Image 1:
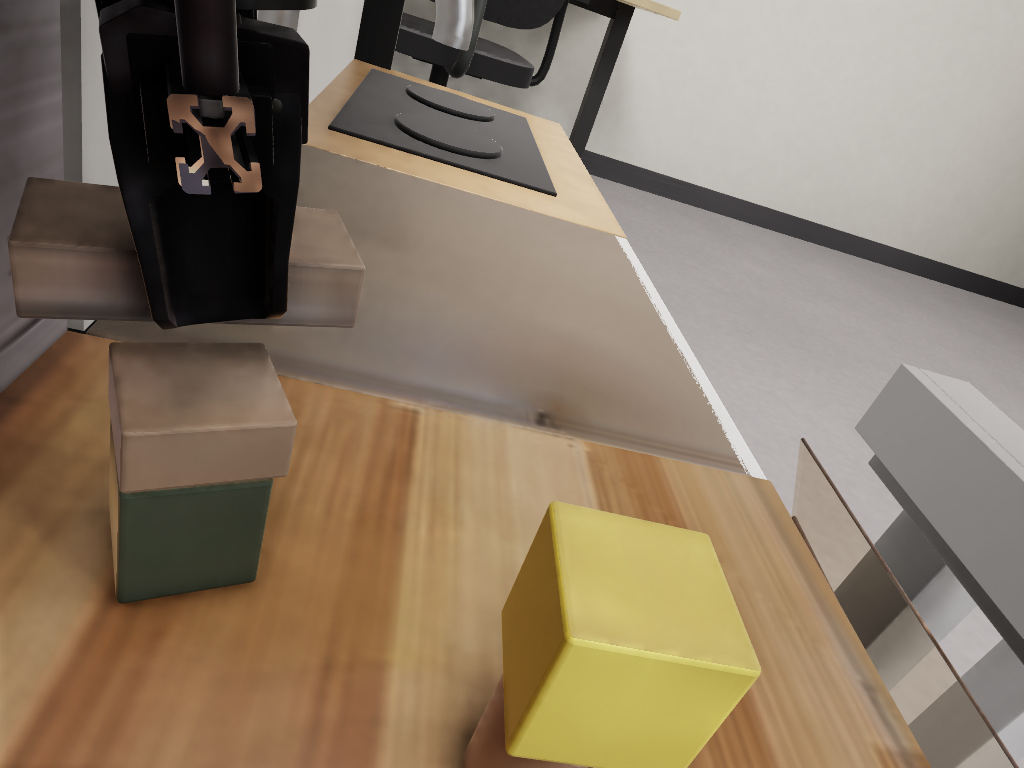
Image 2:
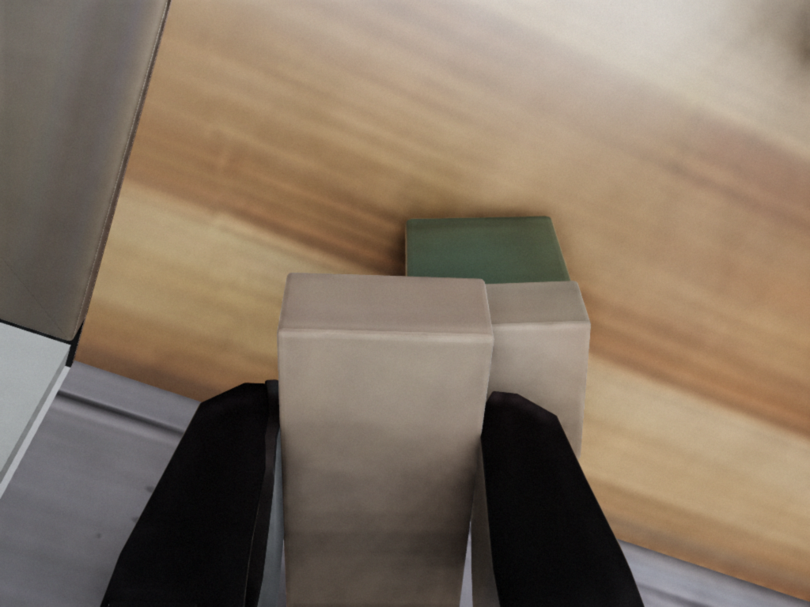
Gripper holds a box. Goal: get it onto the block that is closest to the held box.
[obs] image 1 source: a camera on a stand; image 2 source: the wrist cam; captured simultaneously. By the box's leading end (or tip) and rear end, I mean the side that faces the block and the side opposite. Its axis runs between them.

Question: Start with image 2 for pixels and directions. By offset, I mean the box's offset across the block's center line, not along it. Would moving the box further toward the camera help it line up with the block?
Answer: No

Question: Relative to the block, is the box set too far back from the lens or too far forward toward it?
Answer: Too far forward toward the lens, 2.2 mm.

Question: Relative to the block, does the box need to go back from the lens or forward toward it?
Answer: Back from the lens, 2.2 mm.

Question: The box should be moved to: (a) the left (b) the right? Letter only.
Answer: b

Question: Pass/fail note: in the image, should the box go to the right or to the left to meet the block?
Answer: To the right

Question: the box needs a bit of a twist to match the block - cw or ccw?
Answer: ccw

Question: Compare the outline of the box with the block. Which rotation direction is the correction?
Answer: Counterclockwise

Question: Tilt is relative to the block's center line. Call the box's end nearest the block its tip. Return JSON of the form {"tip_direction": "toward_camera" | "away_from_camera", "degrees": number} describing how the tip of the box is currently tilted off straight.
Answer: {"tip_direction": "toward_camera", "degrees": 2}

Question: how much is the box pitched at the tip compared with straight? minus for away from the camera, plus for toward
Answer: +2°

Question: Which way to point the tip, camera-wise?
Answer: Away from the camera.
